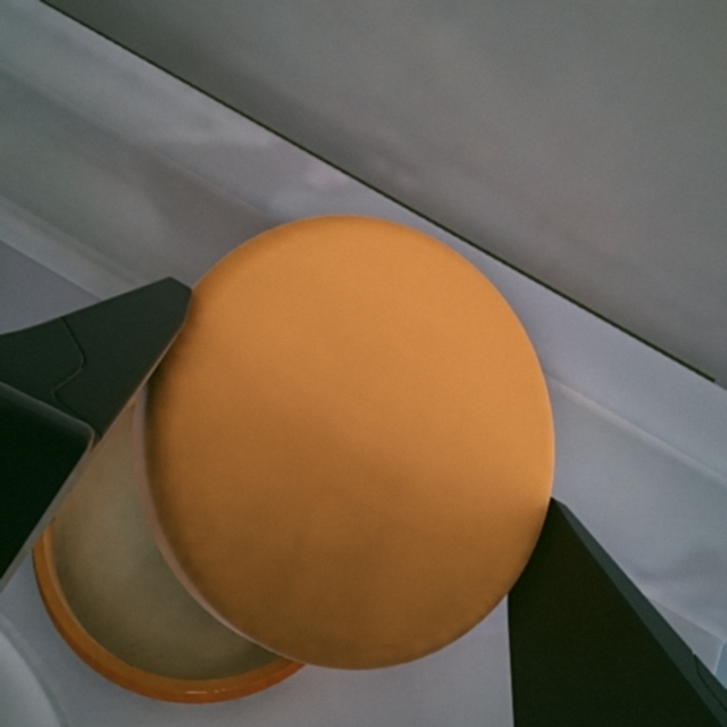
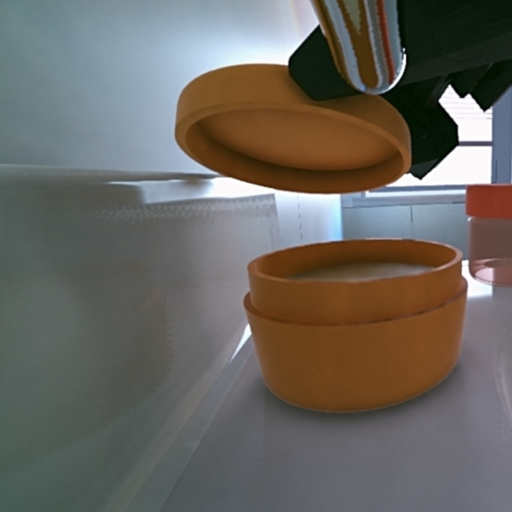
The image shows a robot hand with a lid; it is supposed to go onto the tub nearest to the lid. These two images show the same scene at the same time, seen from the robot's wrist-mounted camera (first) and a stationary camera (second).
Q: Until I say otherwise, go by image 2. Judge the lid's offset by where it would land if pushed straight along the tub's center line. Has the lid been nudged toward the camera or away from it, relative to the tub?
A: Away from it
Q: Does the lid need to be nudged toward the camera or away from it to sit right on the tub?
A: Toward it
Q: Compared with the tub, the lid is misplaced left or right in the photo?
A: Left
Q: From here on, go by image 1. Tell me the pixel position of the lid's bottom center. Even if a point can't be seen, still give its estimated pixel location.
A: [349, 436]
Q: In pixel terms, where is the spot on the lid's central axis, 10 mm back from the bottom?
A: [375, 431]
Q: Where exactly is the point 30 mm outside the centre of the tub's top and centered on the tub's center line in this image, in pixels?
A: [211, 469]
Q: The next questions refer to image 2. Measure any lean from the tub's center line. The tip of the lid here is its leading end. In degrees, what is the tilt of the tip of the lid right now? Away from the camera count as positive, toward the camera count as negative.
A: -20.2°
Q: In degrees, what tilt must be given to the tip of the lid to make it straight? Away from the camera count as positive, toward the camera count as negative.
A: +20.2°
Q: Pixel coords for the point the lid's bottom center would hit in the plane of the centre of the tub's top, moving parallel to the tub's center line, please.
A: [313, 248]
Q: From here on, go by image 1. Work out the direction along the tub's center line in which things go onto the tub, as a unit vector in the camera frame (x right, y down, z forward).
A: [-0.19, 0.40, 0.90]
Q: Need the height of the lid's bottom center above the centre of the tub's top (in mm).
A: 30.7
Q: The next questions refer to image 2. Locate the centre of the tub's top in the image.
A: [362, 254]
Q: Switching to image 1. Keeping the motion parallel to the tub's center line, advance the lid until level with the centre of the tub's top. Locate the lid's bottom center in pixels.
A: [324, 482]
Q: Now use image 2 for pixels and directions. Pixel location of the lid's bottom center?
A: [306, 162]
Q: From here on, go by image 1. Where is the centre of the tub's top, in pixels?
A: [210, 510]
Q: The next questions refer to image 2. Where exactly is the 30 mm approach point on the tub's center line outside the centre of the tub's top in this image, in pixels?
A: [357, 162]
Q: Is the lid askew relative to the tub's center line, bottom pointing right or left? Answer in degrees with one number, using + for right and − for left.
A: -4.2
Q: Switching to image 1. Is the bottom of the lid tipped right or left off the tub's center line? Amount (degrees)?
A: 16.3 degrees left
